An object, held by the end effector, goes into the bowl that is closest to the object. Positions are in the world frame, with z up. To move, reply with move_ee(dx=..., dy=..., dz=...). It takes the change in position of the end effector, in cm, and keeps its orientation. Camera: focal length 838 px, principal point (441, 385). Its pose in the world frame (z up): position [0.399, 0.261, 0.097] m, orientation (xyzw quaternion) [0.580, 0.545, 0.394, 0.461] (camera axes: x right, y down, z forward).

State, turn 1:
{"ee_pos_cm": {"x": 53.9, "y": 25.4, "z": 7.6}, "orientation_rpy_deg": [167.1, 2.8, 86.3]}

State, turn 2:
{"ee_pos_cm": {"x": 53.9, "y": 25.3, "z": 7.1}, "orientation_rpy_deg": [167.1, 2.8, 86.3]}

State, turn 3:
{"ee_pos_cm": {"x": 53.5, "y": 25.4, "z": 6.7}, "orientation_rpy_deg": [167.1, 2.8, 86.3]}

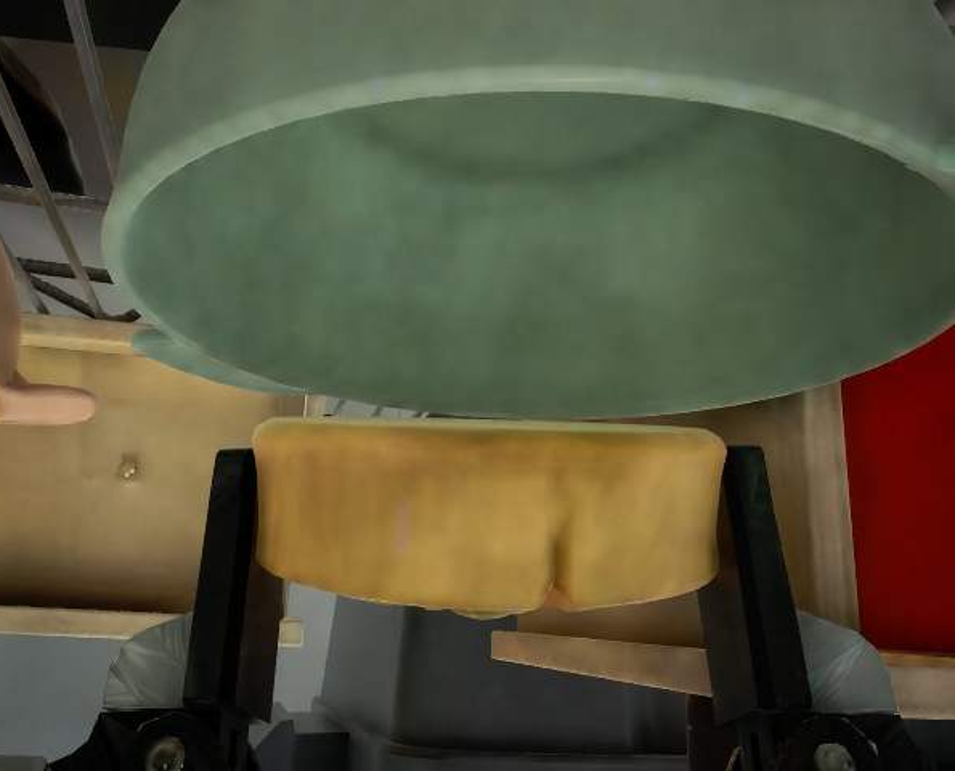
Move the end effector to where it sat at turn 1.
move_ee(dx=0.4, dy=0.0, dz=0.9)

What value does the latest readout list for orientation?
[167.1, 2.8, 86.3]

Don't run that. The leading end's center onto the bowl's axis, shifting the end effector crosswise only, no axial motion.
move_ee(dx=-1.4, dy=0.6, dz=0.0)

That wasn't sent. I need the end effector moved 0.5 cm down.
move_ee(dx=0.0, dy=0.0, dz=-0.5)
